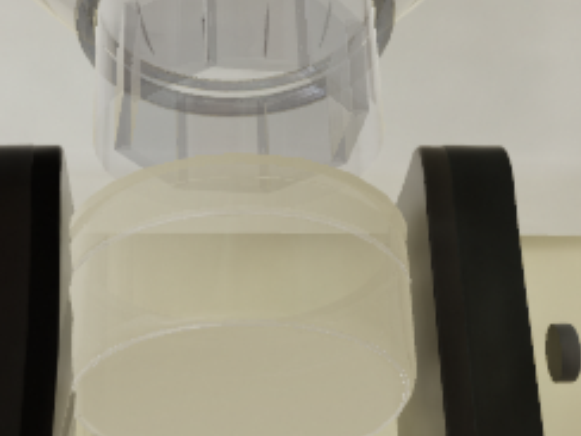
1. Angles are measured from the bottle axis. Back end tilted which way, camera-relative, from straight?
Toward the camera.
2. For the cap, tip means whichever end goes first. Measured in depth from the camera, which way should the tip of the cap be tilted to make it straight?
Toward the camera
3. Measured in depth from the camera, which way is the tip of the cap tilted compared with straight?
Away from the camera
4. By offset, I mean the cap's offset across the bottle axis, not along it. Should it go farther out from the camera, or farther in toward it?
Farther out from the camera, 0.7 mm.
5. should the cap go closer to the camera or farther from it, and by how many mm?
farther from the camera, 0.7 mm
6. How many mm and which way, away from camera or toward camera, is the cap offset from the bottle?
0.7 mm toward the camera.
